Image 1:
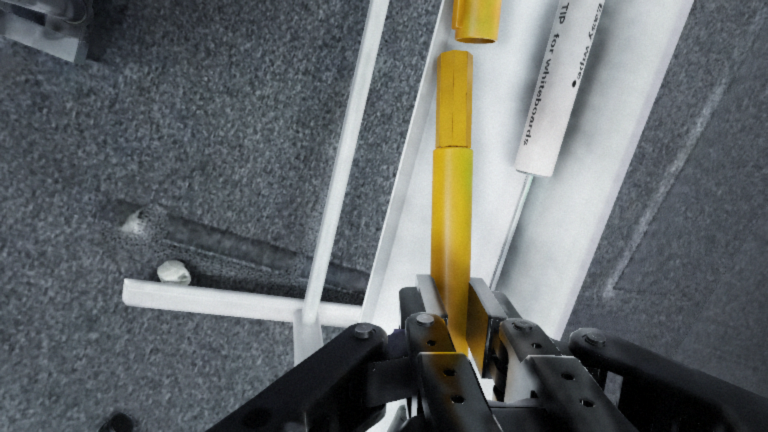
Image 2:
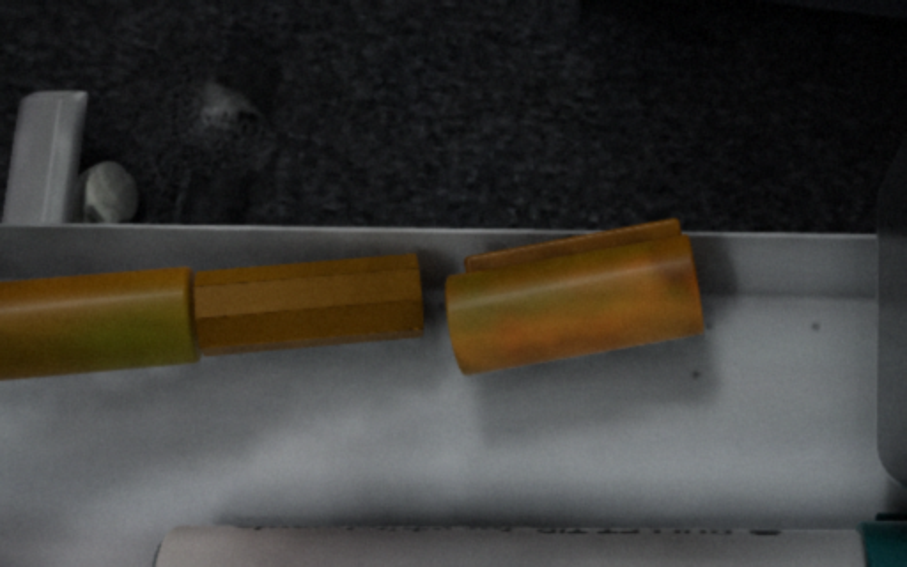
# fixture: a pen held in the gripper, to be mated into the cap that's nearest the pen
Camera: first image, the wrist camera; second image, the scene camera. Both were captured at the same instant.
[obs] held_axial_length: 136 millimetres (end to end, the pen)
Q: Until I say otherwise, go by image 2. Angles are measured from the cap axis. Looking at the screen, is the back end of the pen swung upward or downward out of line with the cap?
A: upward

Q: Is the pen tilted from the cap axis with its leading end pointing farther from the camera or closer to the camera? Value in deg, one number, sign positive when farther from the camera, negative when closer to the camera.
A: +15

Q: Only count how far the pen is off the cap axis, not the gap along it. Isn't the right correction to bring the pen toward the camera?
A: Yes

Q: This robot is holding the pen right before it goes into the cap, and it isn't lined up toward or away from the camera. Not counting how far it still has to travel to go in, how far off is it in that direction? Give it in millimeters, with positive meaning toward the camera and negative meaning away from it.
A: -4.1 mm

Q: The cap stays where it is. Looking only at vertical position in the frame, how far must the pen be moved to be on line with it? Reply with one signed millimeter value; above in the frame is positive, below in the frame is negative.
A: -5.9 mm

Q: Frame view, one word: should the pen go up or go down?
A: down

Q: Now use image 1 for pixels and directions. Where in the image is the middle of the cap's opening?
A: (475, 40)

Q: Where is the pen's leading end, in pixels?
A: (455, 56)

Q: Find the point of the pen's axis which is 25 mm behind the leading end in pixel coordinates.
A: (453, 121)

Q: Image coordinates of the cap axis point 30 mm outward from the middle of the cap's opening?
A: (466, 121)

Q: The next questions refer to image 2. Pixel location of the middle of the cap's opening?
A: (456, 326)

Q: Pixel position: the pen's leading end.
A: (419, 295)

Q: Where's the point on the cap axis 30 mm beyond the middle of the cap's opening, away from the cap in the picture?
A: (278, 355)

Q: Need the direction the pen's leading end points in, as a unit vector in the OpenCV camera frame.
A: [0.99, -0.08, 0.09]

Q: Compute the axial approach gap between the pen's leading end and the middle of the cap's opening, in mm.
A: 6.0

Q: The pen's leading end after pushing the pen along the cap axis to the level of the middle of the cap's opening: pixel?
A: (454, 289)

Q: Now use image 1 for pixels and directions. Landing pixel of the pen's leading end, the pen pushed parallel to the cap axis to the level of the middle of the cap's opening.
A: (456, 40)

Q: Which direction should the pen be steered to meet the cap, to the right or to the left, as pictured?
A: It should be steered to the right.

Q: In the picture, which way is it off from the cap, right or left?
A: left
